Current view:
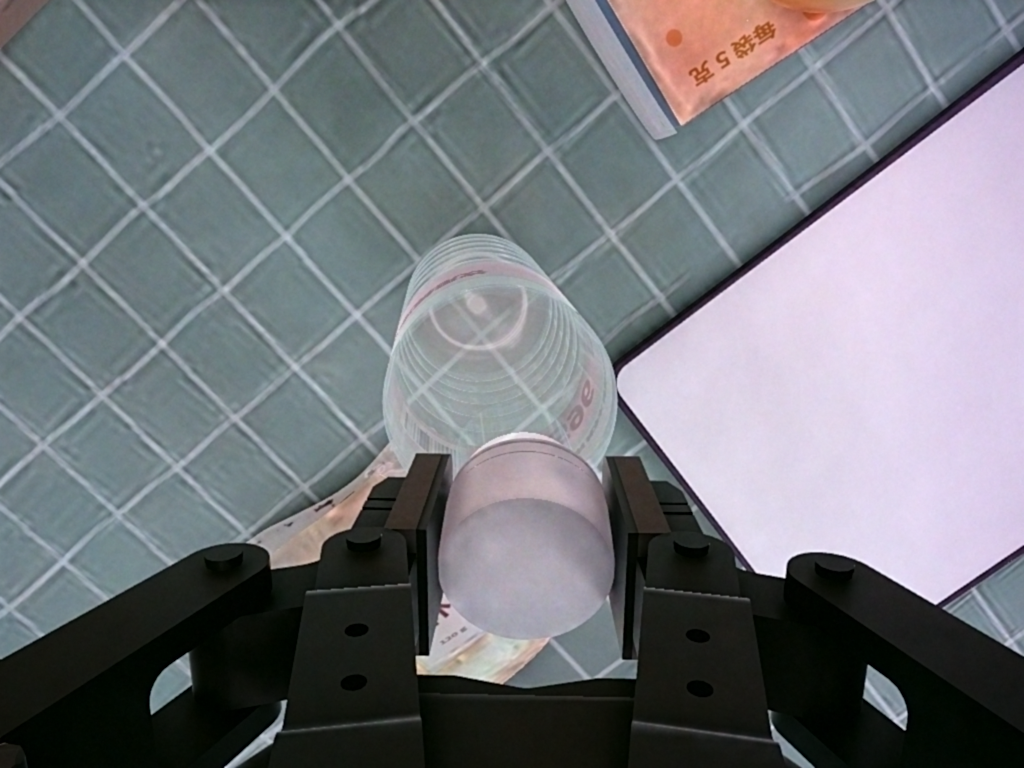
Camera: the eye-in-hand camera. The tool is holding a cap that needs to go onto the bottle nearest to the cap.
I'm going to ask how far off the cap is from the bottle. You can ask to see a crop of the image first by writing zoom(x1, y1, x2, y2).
zoom(370, 350, 640, 620)
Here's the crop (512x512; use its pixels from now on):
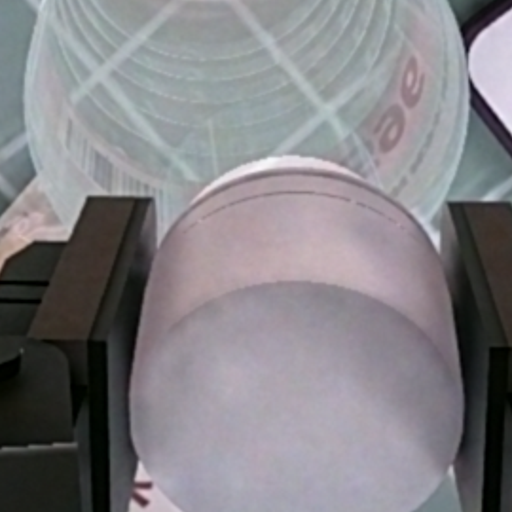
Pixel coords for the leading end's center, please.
(296, 297)
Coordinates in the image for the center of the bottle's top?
(287, 270)
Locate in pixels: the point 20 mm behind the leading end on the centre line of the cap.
(295, 417)
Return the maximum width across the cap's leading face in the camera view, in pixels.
297 px
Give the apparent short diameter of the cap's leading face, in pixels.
252 px
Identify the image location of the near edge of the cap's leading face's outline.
(264, 168)
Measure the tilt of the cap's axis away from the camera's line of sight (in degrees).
33°
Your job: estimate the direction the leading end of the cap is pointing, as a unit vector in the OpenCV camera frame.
[0.02, -0.41, 0.91]
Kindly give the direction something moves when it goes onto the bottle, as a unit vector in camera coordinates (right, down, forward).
[-0.08, -0.28, 0.96]
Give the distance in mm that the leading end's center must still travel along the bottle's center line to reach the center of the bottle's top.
6.9 mm
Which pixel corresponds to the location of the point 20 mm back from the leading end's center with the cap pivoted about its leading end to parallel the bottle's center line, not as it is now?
(319, 391)
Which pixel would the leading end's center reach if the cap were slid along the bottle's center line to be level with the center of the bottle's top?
(290, 270)
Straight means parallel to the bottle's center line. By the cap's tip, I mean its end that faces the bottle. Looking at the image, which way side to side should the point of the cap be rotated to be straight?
Left
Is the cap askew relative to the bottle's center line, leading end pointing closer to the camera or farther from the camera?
Closer
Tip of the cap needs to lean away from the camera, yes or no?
Yes
